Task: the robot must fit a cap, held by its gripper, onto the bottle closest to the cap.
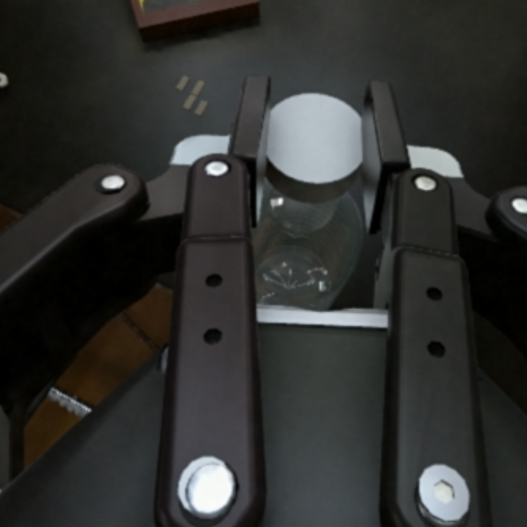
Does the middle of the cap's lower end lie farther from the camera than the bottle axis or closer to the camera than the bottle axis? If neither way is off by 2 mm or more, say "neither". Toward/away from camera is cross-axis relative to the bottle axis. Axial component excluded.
closer

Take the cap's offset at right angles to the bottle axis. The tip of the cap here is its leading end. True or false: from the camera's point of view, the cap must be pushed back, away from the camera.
True
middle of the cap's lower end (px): [311, 158]
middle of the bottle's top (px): [304, 193]
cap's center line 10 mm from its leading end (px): [314, 139]
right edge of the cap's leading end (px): [360, 166]
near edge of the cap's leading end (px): [304, 202]
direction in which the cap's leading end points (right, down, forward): [-0.09, 0.53, 0.84]
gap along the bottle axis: 41 mm
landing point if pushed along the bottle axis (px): [303, 205]
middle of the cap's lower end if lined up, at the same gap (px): [312, 144]
